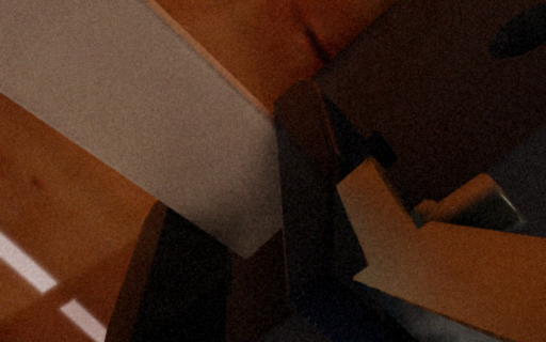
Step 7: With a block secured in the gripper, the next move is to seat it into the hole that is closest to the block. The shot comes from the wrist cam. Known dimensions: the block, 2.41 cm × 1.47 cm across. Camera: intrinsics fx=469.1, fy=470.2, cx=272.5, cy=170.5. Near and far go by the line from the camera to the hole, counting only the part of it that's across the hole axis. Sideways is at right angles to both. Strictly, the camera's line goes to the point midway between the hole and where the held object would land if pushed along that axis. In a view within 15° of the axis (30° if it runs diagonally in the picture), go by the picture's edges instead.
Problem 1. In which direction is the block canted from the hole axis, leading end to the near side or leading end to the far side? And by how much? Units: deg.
9° to the far side

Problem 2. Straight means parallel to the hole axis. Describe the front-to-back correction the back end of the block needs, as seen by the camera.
Leaning away from the camera

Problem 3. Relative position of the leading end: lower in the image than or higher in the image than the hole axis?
Lower

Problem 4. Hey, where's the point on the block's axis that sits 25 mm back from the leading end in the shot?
[192, 131]

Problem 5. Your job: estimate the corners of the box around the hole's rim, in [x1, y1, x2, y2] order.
[295, 130, 399, 234]

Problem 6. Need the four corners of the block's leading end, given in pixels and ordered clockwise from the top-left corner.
[233, 221], [309, 148], [334, 181], [247, 261]

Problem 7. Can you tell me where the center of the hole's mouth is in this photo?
[342, 180]

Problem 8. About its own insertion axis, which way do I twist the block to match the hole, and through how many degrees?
Clockwise, through 6 degrees.

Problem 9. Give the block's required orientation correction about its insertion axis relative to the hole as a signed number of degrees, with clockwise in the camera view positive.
6°

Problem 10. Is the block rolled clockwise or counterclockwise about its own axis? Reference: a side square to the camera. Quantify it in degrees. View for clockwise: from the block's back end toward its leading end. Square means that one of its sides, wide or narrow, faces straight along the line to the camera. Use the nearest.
13° clockwise

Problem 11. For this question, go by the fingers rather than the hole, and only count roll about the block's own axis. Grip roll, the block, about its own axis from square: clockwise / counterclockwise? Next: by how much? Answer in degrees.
6° counterclockwise

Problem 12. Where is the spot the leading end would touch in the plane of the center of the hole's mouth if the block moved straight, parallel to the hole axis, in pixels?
[302, 223]

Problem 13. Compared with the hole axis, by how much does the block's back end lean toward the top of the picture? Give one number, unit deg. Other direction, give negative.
-2

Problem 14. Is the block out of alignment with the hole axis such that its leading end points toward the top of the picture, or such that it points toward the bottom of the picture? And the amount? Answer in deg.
2° up

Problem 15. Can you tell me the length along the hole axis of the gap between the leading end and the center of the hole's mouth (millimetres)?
7
